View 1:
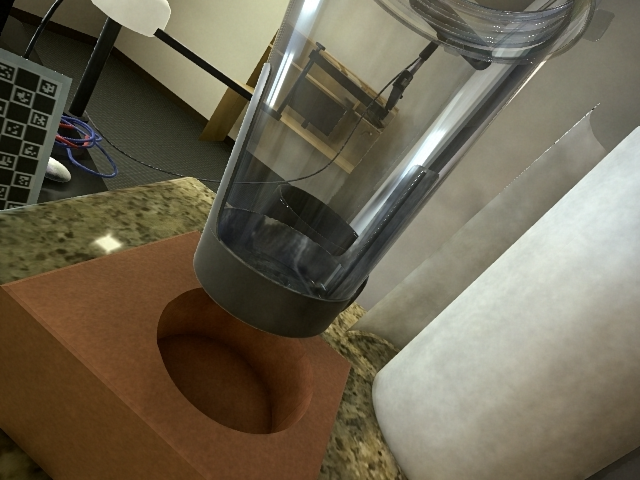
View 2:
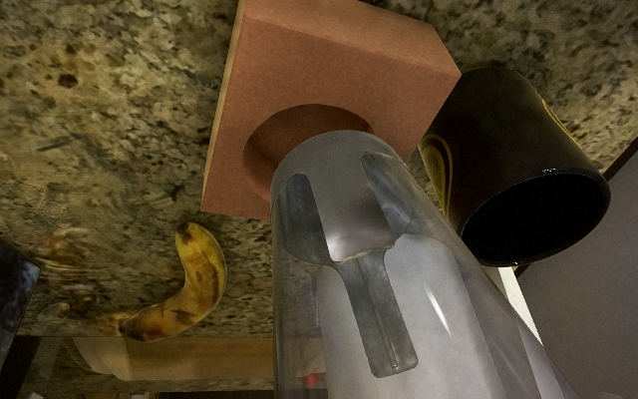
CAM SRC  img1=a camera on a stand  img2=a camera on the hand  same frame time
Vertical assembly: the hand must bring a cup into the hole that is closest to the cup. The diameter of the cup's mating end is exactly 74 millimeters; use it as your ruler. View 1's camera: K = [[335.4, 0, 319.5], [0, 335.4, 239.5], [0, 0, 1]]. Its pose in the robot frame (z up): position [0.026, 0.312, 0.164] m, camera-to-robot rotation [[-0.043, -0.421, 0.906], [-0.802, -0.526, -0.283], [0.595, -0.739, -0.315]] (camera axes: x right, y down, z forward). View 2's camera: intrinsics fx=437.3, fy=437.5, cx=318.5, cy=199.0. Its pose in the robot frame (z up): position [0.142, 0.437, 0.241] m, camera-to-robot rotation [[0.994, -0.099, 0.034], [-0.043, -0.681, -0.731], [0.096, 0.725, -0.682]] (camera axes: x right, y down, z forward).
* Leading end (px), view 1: (264, 288)
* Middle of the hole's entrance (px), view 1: (244, 348)
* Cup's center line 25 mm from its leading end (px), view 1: (289, 244)
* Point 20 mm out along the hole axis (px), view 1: (267, 320)
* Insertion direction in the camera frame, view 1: [-0.60, 0.74, 0.31]
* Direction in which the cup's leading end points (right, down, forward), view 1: [-0.50, 0.83, 0.26]
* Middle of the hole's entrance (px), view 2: (312, 163)
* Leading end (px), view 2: (336, 185)
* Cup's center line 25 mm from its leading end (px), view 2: (347, 217)
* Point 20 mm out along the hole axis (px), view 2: (315, 188)
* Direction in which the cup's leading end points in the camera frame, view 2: [-0.18, -0.63, 0.75]
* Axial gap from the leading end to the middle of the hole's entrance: 27.0 mm
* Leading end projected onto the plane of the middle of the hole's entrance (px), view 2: (330, 151)
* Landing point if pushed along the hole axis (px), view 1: (234, 326)

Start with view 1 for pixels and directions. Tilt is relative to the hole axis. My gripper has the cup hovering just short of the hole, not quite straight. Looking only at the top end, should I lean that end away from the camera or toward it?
Toward the camera.

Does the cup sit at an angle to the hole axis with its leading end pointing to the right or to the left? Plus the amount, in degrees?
8 degrees right

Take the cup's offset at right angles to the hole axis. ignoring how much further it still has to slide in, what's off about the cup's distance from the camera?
it's too far
